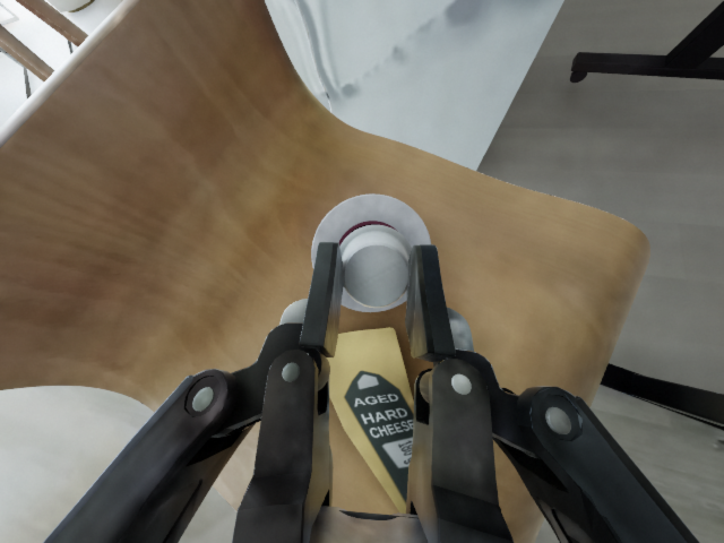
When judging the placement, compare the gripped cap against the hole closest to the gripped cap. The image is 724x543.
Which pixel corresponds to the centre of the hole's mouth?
(372, 258)
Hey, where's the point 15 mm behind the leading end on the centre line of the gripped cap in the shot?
(375, 272)
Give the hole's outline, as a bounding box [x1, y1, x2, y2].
[338, 224, 404, 289]
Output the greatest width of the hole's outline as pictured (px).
66
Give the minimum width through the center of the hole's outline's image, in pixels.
64
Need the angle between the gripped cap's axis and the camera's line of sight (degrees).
12.3
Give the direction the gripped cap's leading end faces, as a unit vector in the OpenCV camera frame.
[0.03, -0.24, 0.97]
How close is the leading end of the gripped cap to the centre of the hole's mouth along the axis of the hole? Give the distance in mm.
Unclear when looking along the axis: roughly 18 to 31 mm. A look from the side would settle it.
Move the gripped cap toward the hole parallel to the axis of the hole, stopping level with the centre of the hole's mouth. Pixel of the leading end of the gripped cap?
(371, 255)
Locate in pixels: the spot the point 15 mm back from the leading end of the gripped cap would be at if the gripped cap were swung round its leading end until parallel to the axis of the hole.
(378, 273)
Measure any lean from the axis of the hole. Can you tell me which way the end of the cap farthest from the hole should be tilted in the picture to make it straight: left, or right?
Right
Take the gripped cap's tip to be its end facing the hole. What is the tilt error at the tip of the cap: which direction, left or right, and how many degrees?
Right, 3.7°
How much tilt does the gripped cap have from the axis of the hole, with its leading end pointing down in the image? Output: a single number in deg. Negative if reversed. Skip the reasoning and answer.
2.3
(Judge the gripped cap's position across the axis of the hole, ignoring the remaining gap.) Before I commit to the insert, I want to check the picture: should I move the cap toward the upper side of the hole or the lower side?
Move it toward the lower side in the picture.
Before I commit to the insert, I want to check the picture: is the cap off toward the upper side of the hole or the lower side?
It's off toward the upper side in the picture.
